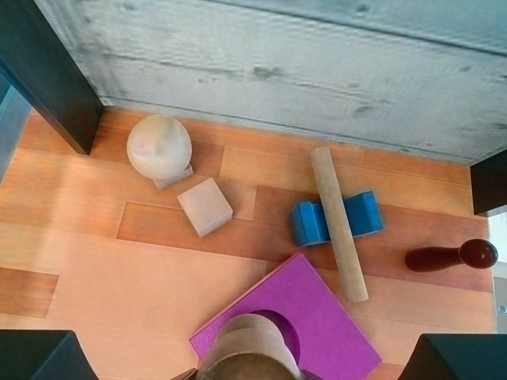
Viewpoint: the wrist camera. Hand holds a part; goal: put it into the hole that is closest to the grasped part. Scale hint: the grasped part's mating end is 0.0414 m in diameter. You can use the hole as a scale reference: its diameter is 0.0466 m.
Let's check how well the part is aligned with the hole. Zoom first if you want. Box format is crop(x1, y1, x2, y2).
crop(110, 170, 320, 380)
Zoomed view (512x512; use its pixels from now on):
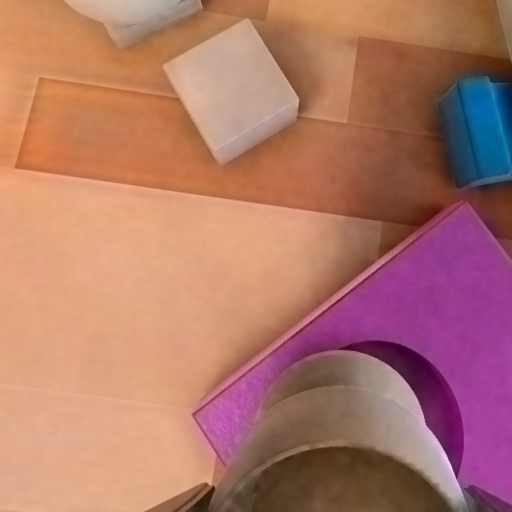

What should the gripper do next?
Swing the part's back end 5° right and 12° up in the image, pivoting on its leading end. Shift the part 10 mm right and 3 mm down in the image. Then guide it straight in.
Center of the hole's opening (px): (375, 437)
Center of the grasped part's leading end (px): (339, 435)
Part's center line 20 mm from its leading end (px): (339, 477)
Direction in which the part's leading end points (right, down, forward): [-0.01, 0.08, 1.00]
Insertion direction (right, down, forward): [-0.09, 0.29, 0.95]

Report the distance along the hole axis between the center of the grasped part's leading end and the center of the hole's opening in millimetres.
Hard to tell when looking along the axis: roughly 0 to 17 mm. A side view would settle it.
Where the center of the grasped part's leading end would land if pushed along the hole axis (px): (335, 424)
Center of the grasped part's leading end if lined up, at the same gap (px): (382, 449)
